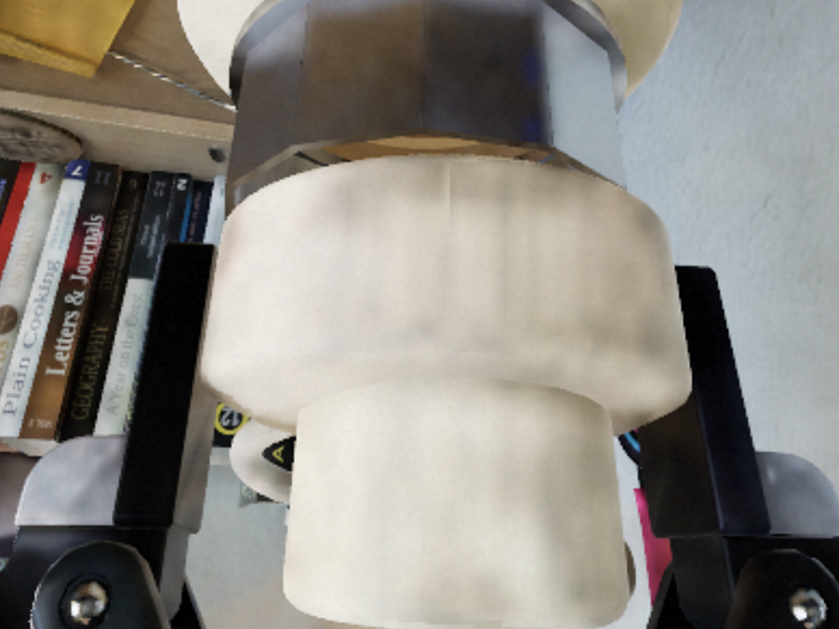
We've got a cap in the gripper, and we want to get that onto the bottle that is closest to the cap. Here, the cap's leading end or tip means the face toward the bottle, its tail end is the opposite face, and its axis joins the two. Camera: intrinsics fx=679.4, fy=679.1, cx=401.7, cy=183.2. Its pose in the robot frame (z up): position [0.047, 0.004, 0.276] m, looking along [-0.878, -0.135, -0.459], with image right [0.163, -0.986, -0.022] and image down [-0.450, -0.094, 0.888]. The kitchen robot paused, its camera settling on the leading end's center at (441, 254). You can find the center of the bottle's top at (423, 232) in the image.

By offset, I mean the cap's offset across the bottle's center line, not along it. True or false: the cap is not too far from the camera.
False
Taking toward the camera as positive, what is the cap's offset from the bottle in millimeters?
-5.3 mm
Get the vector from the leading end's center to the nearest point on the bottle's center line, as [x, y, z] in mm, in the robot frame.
[4.6, 4.0, 0.0]
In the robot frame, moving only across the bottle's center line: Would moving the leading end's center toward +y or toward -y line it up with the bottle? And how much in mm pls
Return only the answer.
4.0 mm +y
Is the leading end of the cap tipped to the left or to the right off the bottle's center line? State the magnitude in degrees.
1 degree right
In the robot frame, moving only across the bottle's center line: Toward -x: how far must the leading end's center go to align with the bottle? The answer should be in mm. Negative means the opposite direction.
-4.6
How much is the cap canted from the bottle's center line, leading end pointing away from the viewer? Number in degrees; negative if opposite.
-1
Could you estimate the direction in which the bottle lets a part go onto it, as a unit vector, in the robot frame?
[0.00, 0.00, -1.00]
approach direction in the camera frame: [0.02, -0.89, 0.46]
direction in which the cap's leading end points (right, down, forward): [0.03, -0.90, 0.44]
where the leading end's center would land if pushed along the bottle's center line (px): (441, 245)
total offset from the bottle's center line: 6.1 mm
